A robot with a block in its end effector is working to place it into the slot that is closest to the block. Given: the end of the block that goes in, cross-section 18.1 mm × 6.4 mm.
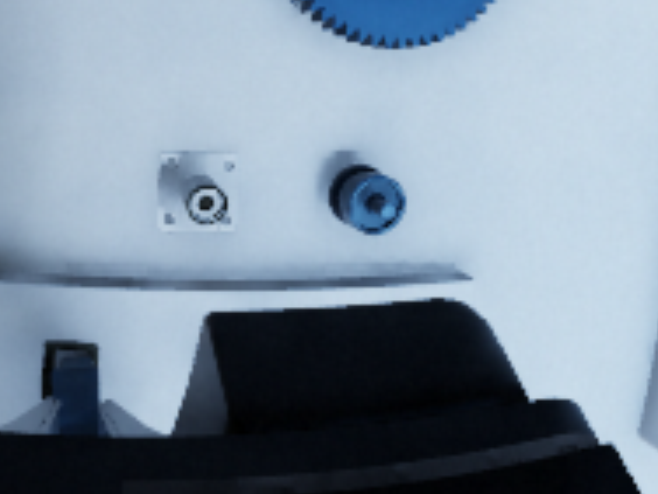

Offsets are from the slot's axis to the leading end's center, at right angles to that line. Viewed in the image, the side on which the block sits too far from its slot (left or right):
Right
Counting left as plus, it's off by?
-2.4 mm
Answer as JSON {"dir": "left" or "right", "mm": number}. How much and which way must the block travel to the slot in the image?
{"dir": "left", "mm": 2.4}
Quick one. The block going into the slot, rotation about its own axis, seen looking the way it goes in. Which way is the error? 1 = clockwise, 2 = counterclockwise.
2
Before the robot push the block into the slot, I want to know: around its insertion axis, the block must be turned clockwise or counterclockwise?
Clockwise
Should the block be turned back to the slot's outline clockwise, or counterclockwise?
clockwise
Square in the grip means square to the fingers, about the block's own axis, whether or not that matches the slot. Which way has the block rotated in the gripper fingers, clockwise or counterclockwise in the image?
Counterclockwise
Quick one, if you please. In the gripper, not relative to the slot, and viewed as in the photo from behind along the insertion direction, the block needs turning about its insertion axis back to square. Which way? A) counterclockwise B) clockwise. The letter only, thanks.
B
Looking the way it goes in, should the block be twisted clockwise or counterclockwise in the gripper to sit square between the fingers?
It should be twisted clockwise in the gripper.
